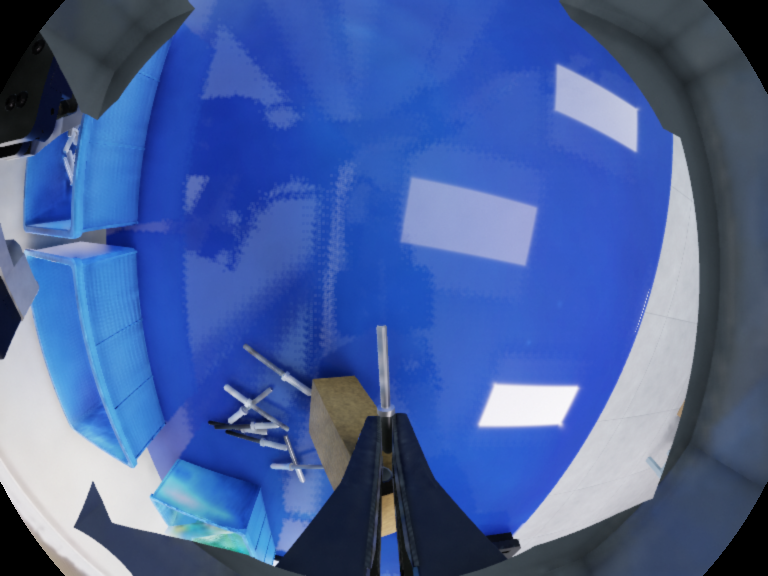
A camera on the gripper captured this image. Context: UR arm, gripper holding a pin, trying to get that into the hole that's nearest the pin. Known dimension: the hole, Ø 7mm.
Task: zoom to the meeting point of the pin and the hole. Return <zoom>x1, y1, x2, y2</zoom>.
<zoom>340, 380, 470, 510</zoom>
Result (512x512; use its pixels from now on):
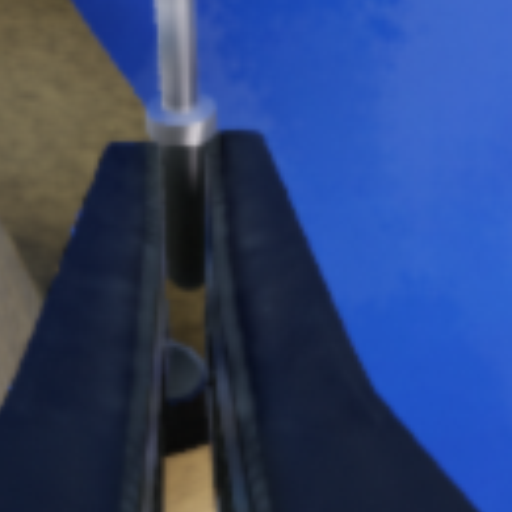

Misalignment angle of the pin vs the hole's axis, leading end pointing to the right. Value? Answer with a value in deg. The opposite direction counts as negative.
14.4

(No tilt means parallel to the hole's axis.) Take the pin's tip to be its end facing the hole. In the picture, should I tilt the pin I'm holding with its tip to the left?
Yes

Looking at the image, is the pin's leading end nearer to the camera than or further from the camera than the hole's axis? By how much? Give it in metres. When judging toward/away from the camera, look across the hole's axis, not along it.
further, 0.0029 m

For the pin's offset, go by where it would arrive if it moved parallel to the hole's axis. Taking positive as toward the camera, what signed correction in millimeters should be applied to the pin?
+2.9 mm

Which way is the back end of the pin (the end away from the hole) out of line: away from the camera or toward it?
Away from the camera
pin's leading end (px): (190,283)
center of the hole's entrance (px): (164,370)
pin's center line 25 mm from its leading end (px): (177,50)
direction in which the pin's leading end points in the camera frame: [0.05, 0.99, 0.12]
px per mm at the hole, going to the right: 10.6
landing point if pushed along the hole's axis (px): (170,349)
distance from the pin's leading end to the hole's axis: 0.0029 m
